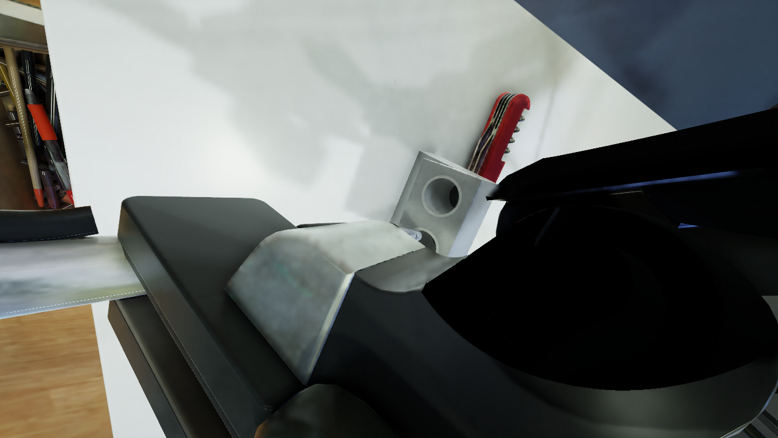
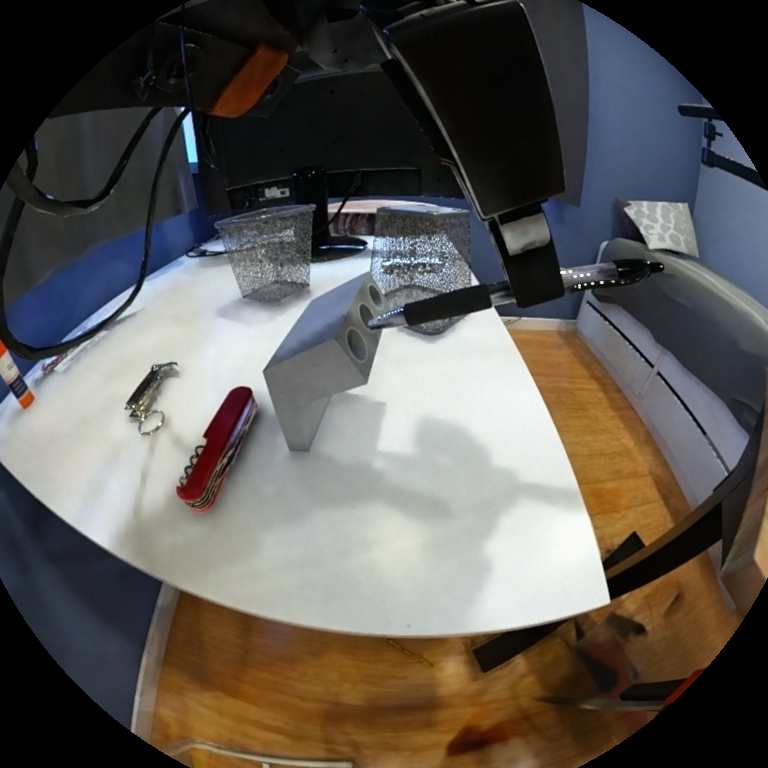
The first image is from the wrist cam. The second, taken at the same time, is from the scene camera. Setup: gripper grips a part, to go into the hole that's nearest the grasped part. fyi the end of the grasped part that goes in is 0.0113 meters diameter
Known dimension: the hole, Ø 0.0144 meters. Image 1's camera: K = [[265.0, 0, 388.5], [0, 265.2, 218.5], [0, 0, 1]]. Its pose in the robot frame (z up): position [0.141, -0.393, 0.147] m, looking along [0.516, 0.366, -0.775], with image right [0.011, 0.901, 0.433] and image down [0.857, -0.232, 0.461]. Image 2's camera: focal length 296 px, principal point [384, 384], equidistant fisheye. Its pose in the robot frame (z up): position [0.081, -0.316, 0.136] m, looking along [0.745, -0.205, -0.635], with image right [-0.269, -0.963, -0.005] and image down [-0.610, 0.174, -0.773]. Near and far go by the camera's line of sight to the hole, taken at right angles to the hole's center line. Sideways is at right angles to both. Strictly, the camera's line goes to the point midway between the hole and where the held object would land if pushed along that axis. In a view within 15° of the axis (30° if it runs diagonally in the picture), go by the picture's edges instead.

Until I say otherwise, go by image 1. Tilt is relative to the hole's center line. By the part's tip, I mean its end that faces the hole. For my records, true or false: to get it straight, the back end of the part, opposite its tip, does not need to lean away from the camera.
True
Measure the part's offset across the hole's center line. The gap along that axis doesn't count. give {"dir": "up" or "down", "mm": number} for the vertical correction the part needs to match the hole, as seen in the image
{"dir": "down", "mm": 4.9}
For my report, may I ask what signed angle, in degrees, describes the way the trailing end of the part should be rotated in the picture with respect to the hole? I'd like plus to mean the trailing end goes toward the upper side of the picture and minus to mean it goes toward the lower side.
-5°
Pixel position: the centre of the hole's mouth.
[419, 247]
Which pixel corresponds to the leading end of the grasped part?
[417, 235]
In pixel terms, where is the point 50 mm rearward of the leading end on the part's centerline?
[322, 244]
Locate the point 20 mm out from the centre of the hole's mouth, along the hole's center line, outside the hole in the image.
[397, 256]
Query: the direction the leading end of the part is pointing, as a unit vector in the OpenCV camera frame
[0.59, 0.00, 0.81]
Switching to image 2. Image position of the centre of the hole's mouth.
[367, 317]
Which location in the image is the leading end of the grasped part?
[370, 325]
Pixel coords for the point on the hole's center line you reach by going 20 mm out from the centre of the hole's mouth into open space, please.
[403, 302]
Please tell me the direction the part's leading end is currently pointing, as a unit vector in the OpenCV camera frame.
[-0.91, 0.17, 0.38]
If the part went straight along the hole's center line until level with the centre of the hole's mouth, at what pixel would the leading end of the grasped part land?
[368, 326]
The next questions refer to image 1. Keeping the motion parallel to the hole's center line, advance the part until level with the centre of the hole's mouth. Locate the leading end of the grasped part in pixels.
[418, 235]
